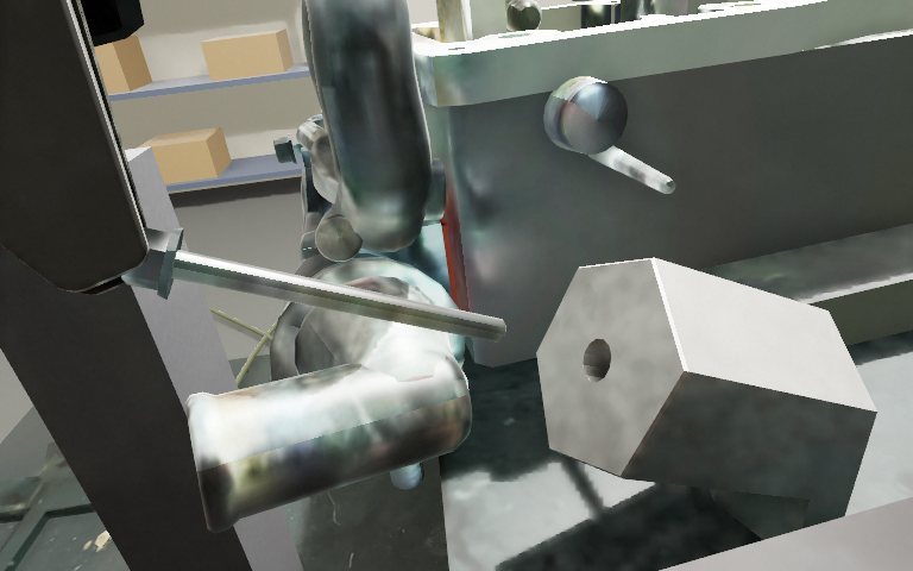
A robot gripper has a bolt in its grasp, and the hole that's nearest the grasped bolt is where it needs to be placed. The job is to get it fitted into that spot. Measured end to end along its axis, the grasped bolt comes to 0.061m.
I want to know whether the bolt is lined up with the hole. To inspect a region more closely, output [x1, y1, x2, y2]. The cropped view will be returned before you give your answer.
[310, 200, 650, 540]
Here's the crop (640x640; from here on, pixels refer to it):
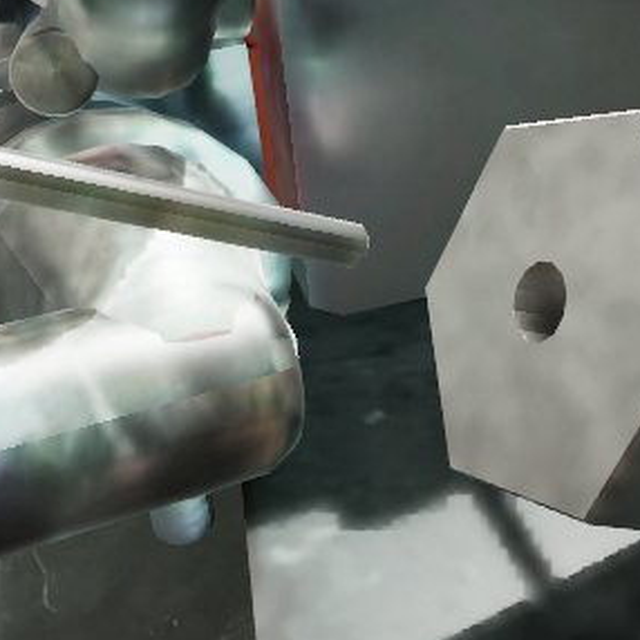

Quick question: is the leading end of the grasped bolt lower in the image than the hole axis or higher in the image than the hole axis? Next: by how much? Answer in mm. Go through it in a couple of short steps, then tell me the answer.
Leading end at (360, 247), hole at (539, 301)
Gap along the axis ≈ 21.5 mm
Pushed straight in, it lands at (540, 285)
Its miss has a component of 16.1 px up in the image
Scale that way ≈ 9.66 px/mm
Offset = 16.1 / 9.66 = 1.7 mm
Answer: Higher, 1.7 mm
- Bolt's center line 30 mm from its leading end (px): (55, 184)
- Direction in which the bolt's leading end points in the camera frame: [0.90, 0.21, 0.38]
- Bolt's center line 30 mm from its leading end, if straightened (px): (55, 182)
